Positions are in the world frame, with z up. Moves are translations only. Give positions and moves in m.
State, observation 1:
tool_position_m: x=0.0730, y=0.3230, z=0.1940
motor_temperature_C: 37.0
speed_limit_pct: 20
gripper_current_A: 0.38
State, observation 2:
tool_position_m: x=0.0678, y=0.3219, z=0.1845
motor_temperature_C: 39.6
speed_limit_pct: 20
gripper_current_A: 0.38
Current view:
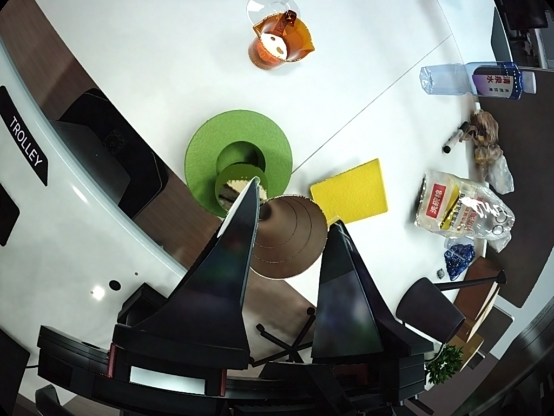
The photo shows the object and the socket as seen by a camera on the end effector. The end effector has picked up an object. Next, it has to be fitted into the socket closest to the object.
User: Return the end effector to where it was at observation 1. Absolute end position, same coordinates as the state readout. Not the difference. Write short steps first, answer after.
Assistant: Now at x=0.0678, y=0.3219, z=0.1845
Move by x=0.0052, y=0.0011, z=0.0095
x: 0.0678 + 0.0052 = 0.0730
y: 0.3219 + 0.0011 = 0.3230
z: 0.1845 + 0.0095 = 0.1940
Final answer: x=0.0730, y=0.3230, z=0.1940
